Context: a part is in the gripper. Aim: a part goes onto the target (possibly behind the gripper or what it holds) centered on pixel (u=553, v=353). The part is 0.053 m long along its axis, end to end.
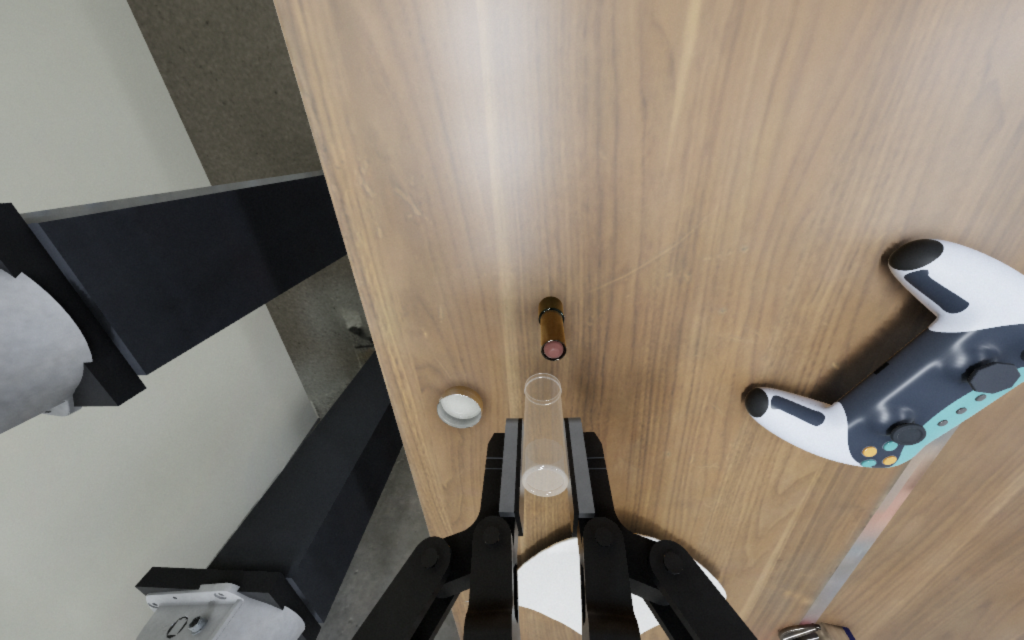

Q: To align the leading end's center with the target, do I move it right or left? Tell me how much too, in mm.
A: Right, 6.8 mm

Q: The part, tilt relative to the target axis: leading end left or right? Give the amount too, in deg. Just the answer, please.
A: 0 degrees

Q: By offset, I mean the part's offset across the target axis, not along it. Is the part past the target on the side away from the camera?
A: No

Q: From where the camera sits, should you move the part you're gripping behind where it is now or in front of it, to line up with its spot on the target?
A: Behind
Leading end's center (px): (542, 387)
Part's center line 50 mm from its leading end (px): (544, 476)
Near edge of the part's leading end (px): (541, 372)
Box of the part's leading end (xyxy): [524, 372, 560, 400]
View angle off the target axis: 34 degrees
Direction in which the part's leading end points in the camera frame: [0.06, -0.49, 0.87]
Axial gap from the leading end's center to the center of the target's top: 32.1 mm
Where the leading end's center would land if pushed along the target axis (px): (542, 351)
